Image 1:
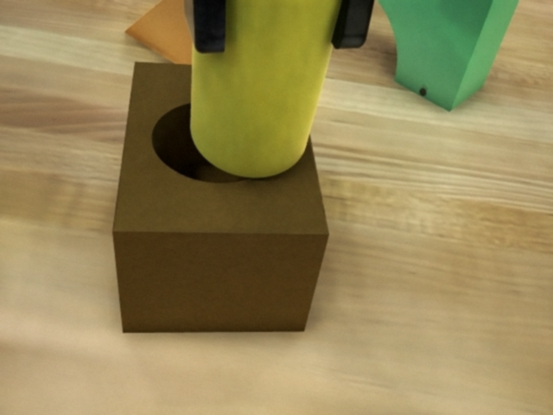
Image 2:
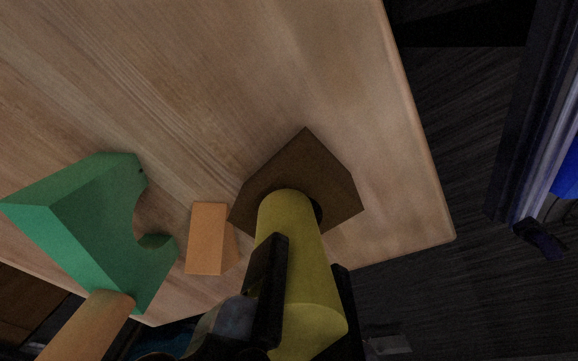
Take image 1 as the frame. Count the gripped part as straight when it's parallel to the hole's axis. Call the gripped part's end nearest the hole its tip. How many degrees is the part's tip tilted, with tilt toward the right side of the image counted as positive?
-2°

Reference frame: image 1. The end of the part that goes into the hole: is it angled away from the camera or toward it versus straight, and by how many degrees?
Away from the camera, 11°

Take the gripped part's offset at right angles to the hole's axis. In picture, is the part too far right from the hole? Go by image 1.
Yes
